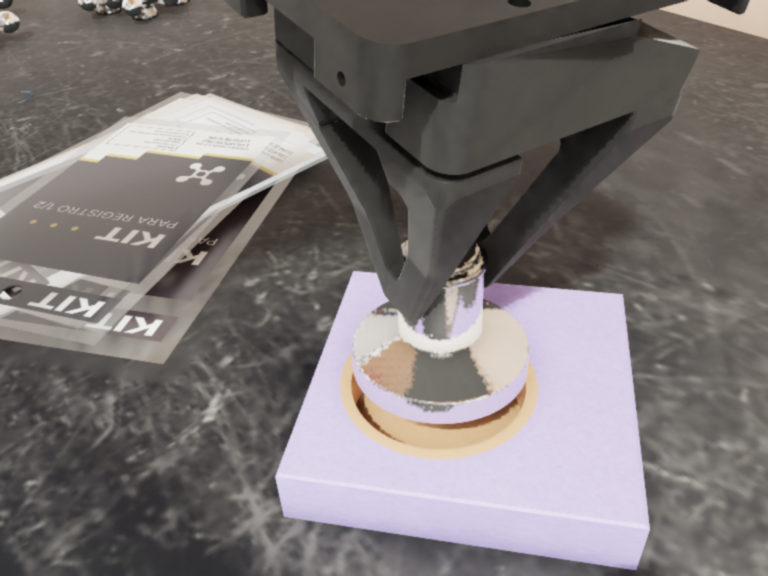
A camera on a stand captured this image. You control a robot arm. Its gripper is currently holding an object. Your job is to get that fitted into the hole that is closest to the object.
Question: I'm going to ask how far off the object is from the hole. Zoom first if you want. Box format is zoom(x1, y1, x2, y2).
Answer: zoom(280, 250, 580, 550)
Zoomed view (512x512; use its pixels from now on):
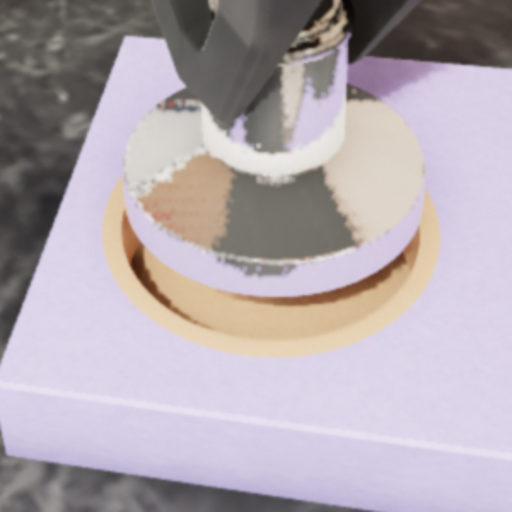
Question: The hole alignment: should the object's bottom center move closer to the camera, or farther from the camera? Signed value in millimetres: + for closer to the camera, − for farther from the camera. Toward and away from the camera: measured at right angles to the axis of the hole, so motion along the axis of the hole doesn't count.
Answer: 1.5
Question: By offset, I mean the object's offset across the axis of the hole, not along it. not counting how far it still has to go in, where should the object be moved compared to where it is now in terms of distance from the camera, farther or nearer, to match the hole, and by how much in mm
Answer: nearer, 1.5 mm
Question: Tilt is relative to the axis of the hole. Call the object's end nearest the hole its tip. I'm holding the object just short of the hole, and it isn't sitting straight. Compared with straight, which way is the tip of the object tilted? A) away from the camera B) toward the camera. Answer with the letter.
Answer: B
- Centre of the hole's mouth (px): [269, 221]
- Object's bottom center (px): [272, 189]
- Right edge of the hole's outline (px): [419, 225]
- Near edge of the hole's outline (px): [267, 340]
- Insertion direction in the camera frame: [0.04, 0.79, 0.62]
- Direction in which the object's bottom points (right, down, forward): [0.04, 0.82, 0.57]
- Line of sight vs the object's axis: 49°
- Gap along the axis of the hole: 7.4 mm
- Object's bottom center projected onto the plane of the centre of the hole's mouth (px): [272, 216]
